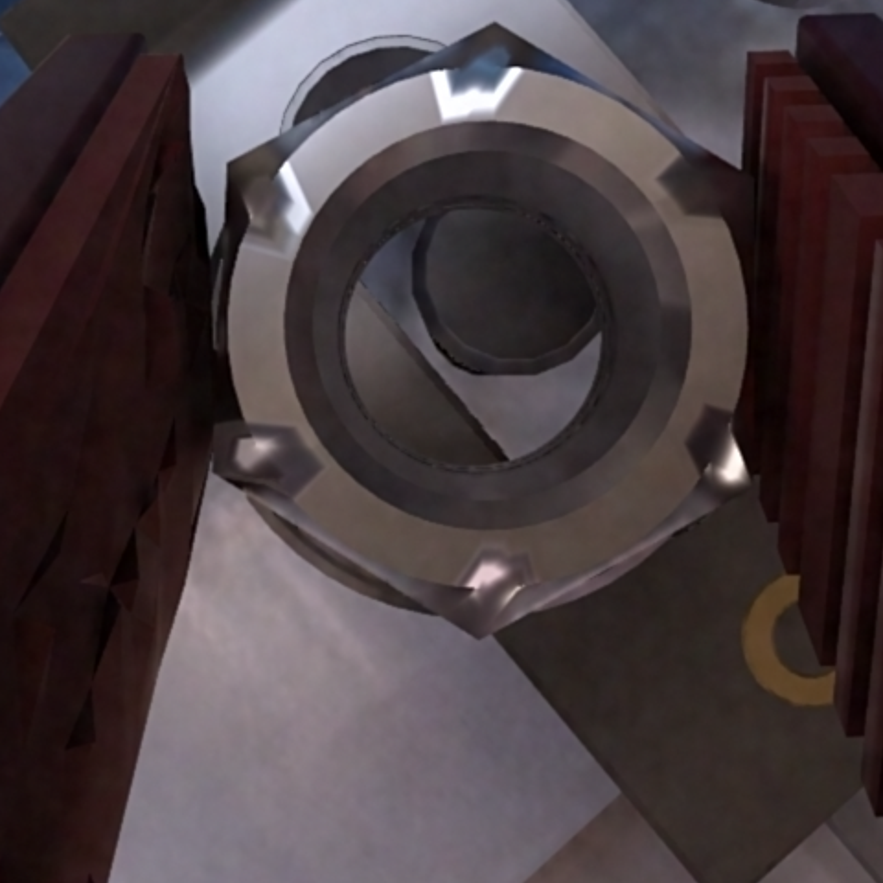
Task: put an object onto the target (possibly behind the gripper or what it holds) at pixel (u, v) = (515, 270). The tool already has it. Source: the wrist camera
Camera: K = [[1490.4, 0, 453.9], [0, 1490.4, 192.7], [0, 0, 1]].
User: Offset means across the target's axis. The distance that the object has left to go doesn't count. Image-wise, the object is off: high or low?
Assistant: Low

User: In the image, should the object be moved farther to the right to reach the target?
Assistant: Yes
